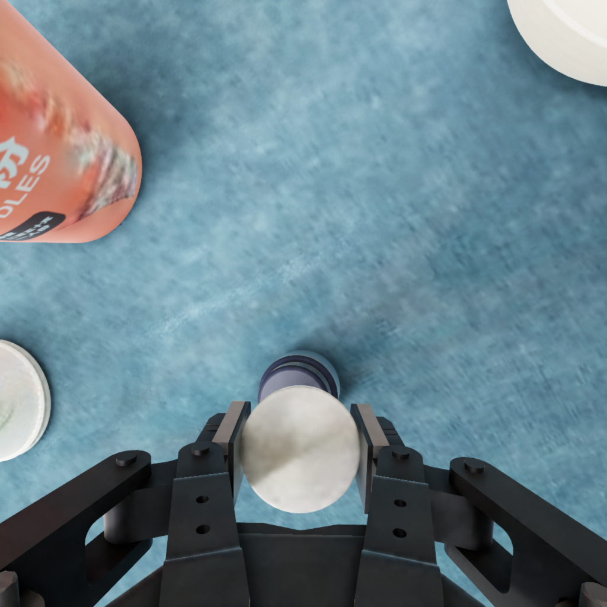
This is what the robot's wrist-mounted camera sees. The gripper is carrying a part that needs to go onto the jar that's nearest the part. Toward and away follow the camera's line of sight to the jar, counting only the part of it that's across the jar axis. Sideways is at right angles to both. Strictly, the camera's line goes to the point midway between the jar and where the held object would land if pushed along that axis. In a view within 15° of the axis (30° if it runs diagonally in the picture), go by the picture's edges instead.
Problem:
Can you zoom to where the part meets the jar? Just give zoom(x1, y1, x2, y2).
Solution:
zoom(180, 320, 420, 560)
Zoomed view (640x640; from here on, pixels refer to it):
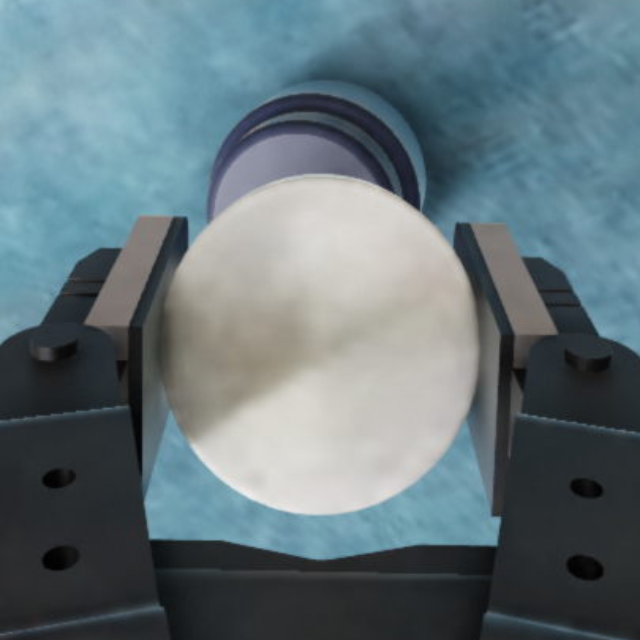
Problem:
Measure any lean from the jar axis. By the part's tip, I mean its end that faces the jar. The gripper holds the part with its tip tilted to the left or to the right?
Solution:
The tip is tilted to the left.
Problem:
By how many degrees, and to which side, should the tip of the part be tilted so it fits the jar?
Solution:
3° to the right
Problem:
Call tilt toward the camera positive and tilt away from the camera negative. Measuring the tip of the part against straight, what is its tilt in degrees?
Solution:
-15°
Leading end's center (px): (320, 324)
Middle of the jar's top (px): (298, 220)
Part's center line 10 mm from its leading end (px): (320, 338)
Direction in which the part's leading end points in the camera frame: [-0.01, 0.17, 0.98]
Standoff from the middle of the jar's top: 38.8 mm
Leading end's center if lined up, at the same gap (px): (245, 301)
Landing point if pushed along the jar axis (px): (358, 238)
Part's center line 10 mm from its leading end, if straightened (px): (306, 355)
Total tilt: 16°
